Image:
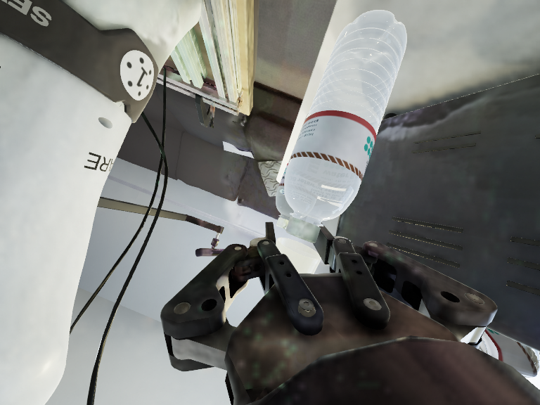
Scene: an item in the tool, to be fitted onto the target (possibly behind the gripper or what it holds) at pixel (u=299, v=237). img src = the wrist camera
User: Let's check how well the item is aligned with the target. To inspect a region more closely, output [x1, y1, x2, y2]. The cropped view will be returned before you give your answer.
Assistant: [260, 200, 360, 300]
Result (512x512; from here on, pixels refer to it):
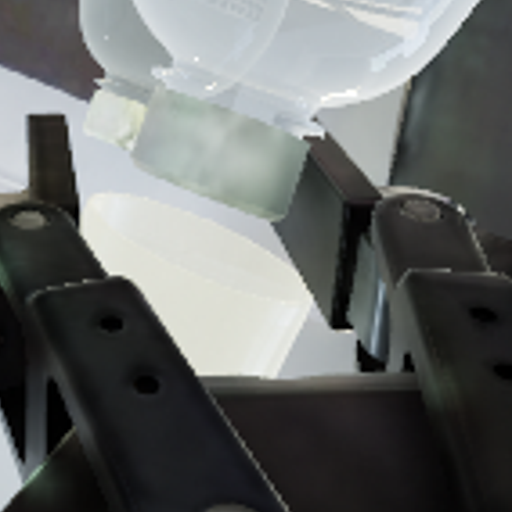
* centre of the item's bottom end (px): (199, 242)
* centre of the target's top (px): (203, 194)
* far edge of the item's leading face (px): (207, 219)
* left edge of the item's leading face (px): (89, 194)
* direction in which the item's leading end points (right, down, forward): [0.35, -0.93, -0.07]
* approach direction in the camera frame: [0.36, -0.93, 0.09]
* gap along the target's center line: 7.7 mm
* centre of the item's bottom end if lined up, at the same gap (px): (187, 237)
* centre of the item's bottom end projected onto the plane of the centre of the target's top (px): (215, 198)
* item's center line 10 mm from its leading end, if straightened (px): (178, 300)
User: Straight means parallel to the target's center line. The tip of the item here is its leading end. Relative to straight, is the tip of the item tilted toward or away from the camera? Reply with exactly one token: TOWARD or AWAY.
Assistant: TOWARD
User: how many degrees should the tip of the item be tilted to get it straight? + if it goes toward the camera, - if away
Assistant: -9°
